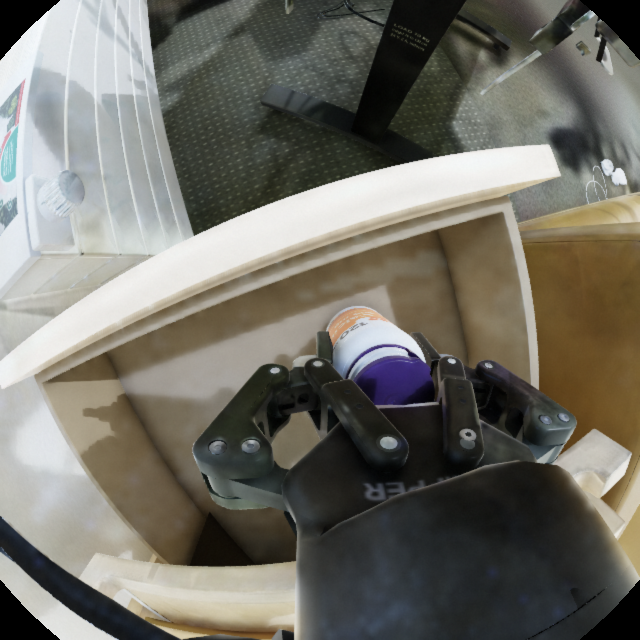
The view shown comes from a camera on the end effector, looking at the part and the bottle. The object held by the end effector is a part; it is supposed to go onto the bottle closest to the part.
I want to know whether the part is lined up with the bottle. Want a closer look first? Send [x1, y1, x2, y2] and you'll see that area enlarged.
[290, 310, 440, 460]
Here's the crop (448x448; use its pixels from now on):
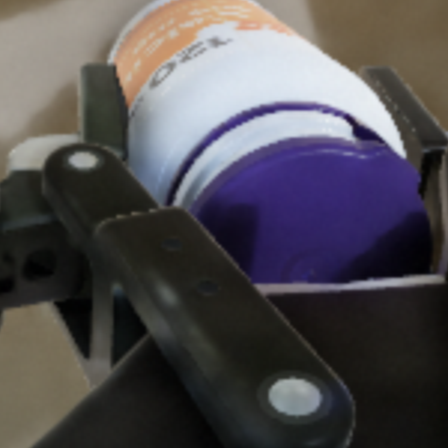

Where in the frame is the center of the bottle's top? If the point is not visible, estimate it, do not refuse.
[300, 247]

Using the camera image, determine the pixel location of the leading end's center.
[304, 258]

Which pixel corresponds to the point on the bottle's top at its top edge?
[309, 133]

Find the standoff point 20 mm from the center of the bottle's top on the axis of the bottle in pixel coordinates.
[339, 312]

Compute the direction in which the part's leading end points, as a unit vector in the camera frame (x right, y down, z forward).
[-0.04, -0.17, 0.98]

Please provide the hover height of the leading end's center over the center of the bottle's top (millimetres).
2.7

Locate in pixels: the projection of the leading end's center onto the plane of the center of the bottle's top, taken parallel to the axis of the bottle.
[299, 250]

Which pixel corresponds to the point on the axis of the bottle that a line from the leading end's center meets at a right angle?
[304, 255]

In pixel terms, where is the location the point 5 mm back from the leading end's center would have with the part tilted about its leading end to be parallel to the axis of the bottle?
[313, 273]
